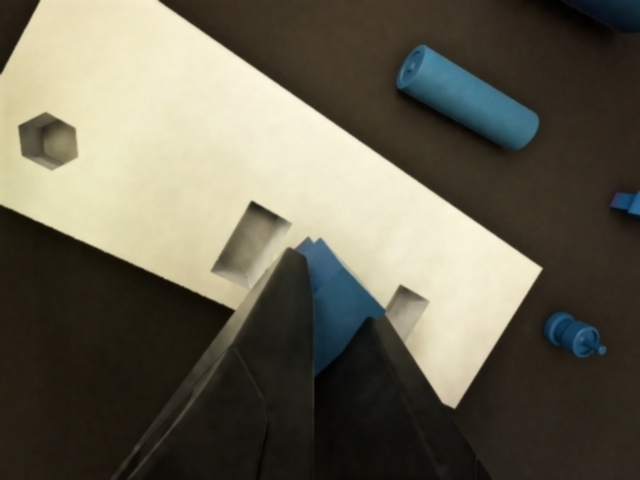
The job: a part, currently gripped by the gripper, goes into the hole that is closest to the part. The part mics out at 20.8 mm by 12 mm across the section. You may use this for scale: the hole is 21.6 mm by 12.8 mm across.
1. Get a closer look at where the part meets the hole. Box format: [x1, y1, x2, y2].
[200, 160, 400, 360]
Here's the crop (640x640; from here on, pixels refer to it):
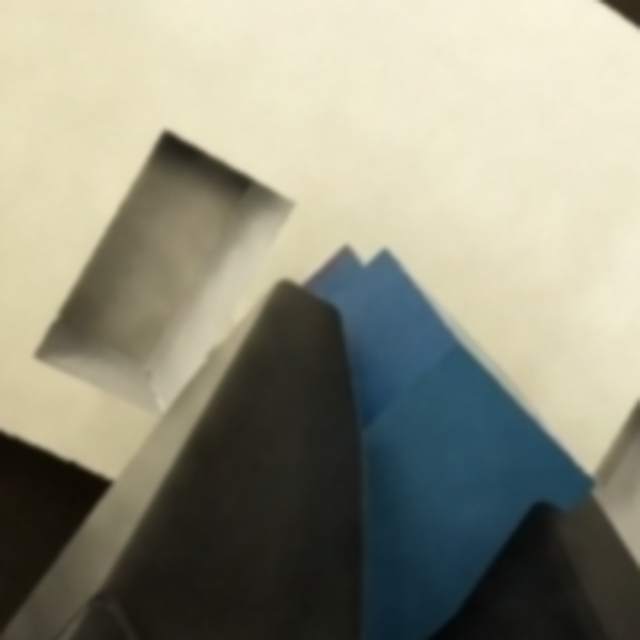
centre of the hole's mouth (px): [166, 278]
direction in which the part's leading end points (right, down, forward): [-0.23, -0.30, 0.93]
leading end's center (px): [298, 359]
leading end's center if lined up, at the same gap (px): [207, 349]
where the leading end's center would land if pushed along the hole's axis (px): [243, 288]

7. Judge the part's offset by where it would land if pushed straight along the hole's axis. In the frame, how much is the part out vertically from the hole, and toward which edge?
1.3 mm, toward the bottom edge

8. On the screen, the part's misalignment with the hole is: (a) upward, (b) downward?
(b) downward

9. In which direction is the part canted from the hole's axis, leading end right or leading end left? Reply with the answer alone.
right
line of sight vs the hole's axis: 16°

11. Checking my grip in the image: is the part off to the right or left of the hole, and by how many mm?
Right, 6.5 mm

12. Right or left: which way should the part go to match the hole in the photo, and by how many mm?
Left, 6.5 mm
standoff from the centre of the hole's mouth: 20.2 mm
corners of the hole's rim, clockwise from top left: [164, 128], [296, 203], [168, 421], [32, 357]

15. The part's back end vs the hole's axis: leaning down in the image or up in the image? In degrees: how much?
4° down

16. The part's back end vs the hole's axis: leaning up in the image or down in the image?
down

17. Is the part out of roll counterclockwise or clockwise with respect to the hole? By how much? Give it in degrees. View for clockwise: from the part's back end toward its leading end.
16° clockwise

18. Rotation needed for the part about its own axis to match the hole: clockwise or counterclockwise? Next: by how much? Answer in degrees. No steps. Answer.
16° counterclockwise
